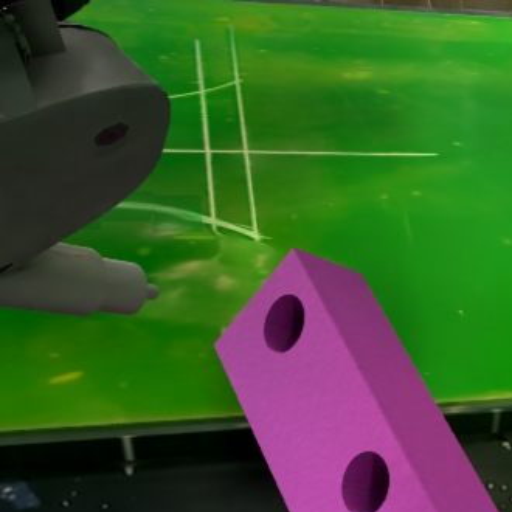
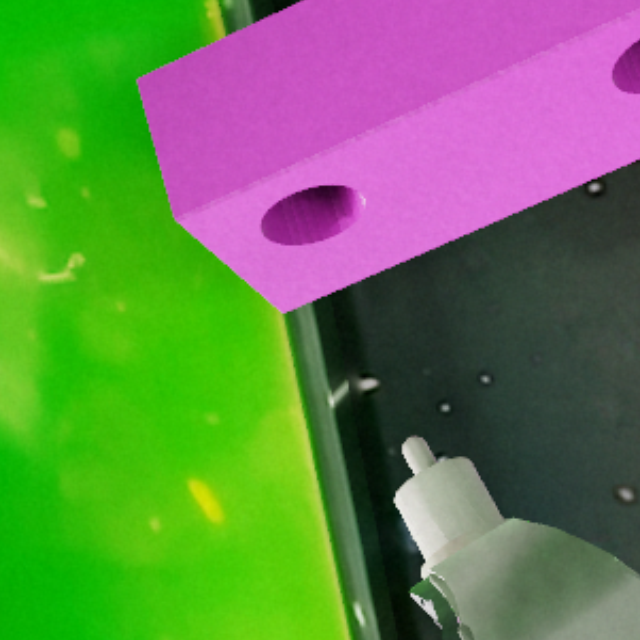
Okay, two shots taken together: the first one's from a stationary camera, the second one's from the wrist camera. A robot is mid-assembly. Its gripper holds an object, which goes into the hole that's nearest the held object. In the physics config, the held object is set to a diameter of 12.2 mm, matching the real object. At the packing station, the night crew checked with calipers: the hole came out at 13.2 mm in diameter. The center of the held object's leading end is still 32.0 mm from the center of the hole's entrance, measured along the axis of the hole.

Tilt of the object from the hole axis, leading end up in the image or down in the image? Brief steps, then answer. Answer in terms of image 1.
Leading end at (157, 293)
20 mm back along its center line: (59, 278)
If it were straight, that would be at (55, 261)
The difference has a component of 14.8 px down in the image
At about 5.73 px/mm, that's 14.8 / 5.73 = 2.6 mm
Its tail end leans asin(2.6 / 20) = 7° that way, so its leading end points up in the image
Answer: Up

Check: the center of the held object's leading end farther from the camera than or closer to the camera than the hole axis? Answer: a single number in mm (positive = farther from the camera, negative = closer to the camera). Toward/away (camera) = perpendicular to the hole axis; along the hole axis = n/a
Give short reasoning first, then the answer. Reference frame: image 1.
Image 1: leading end at (157, 293), hole at (284, 323)
Image 2: leading end at (409, 438), hole at (313, 215)
Let g be the gap along the axis, d the offset away from image 1's camera, and s the offset downward in image 1
s ≈ 1.6 mm
In image 1 it looks 23.6 mm out along the axis: 0.79 g + 0.61 d = 23.6
In image 2 it looks 3.1 mm across the axis (right is positive): -0.67 d + 0.75 s = 3.1
Solving: g = 32.1 mm, d = -2.8 mm
Answer: -2.8

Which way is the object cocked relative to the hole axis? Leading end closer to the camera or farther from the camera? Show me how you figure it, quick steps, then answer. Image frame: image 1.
If it were straight, the object would be seen about 59° from end-on
It's seen about 52° from end-on
Its tail end leans 59 - 52 = 7° closer to the camera, so its leading end points farther from the camera
Answer: Farther

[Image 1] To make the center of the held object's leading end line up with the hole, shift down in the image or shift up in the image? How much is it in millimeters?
Up, 1.6 mm
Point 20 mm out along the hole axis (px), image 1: (205, 299)
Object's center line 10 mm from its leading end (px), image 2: (448, 510)
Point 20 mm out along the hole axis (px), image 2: (356, 358)
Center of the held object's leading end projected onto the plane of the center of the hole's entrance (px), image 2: (336, 204)
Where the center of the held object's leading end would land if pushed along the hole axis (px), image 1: (289, 333)
